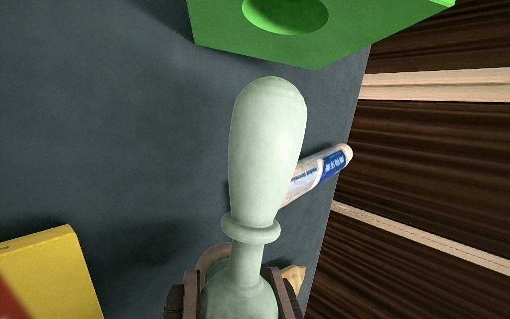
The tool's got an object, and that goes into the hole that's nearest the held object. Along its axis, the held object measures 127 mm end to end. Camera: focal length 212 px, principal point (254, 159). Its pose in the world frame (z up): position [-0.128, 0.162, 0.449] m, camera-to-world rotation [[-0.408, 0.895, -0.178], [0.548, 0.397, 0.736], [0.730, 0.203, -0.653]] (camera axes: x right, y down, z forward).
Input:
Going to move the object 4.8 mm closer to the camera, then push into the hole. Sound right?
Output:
Not yet. Swing the object's rear end 3° farther from the camera, pivoting on its leading end. Then make that move, and guide it straight in.
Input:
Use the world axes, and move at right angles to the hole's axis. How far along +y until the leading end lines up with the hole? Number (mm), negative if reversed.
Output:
-3.6
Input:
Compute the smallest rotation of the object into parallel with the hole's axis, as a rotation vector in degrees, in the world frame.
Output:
[0, 1, 3]
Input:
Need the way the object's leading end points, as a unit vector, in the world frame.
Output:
[-0.93, -0.37, -0.01]
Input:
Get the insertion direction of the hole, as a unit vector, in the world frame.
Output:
[-0.91, -0.42, 0.00]
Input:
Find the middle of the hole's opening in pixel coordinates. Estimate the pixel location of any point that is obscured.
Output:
(284, 15)
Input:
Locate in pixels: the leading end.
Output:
(276, 77)
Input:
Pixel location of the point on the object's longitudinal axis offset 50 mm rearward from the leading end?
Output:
(256, 191)
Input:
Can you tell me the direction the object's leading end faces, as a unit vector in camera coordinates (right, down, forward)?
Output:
[0.17, -0.98, -0.10]
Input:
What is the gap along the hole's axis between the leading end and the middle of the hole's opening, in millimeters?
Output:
21.8 mm
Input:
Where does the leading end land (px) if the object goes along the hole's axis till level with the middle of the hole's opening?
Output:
(284, 22)
